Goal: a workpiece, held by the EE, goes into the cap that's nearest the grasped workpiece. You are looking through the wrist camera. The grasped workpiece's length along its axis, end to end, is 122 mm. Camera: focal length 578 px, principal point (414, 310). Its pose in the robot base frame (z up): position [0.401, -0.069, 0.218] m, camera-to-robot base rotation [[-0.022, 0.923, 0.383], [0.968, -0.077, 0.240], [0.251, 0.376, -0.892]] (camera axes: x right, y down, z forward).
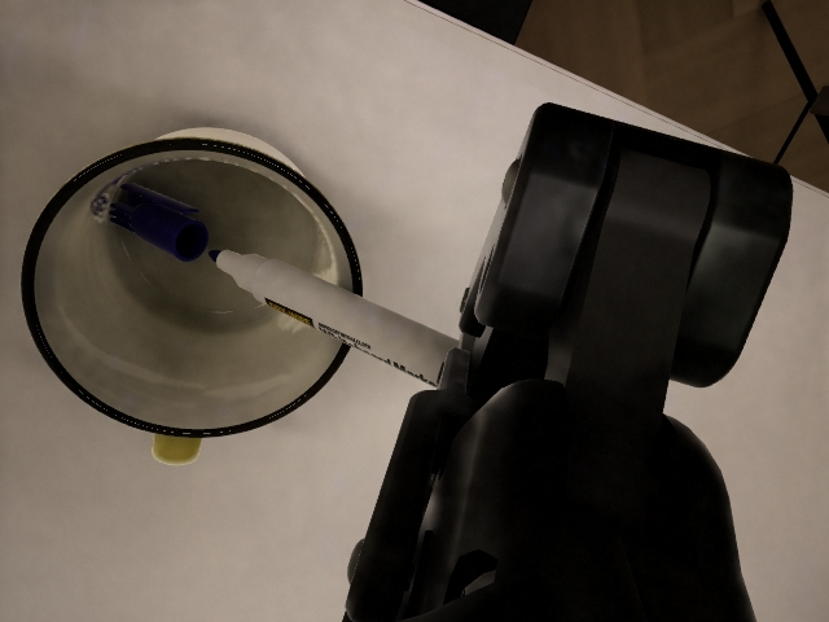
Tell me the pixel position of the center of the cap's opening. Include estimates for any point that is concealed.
(191, 241)
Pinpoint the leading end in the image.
(209, 252)
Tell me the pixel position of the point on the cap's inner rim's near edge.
(178, 234)
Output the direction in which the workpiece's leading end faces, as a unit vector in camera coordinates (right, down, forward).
[-0.83, -0.36, 0.42]
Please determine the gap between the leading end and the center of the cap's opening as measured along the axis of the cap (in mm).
13.1 mm
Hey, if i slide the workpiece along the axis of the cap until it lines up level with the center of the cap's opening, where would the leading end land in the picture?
(185, 240)
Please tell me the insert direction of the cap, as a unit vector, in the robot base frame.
[-0.16, -0.67, -0.73]
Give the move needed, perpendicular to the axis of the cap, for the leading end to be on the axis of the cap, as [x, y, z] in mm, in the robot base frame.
[0.8, 1.8, -1.8]
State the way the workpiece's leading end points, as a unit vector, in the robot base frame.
[-0.15, -0.67, -0.72]
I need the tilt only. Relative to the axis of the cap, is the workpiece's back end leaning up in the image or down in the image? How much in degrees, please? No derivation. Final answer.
up, 0.4°
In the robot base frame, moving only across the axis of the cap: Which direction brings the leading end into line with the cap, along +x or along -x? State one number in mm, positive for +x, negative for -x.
+0.8
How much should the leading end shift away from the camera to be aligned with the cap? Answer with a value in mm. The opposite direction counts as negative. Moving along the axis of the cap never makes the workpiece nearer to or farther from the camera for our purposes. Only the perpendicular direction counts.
+2.6
